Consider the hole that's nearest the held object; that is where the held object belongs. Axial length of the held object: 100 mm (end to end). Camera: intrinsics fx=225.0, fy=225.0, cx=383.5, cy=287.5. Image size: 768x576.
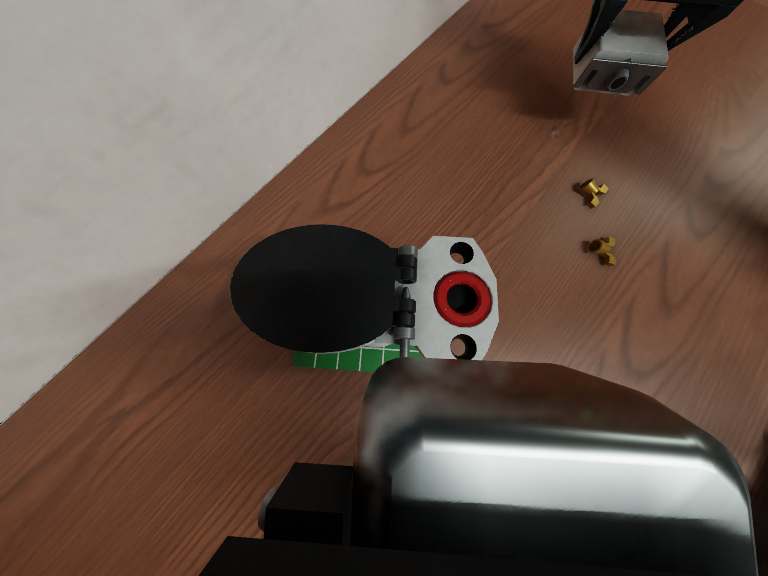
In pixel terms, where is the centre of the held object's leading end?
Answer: x=406, y=286

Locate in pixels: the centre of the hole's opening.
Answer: x=406, y=281

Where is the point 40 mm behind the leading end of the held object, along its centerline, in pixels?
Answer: x=404, y=351

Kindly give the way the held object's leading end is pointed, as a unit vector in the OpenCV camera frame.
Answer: [0.05, -0.97, 0.24]

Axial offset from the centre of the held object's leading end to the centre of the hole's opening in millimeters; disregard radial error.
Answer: 3 mm

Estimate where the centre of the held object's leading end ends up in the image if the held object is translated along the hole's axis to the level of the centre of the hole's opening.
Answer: x=406, y=282

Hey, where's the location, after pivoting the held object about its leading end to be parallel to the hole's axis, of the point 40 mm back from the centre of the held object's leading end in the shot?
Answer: x=403, y=351

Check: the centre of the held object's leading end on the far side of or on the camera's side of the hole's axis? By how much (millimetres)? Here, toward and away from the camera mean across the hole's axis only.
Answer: Hard to tell from this view: probably between 7 mm to the camera's side and 4 mm to the far side. A closer look or another angle would help.

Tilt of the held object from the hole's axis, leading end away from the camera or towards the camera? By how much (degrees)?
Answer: away, 1°
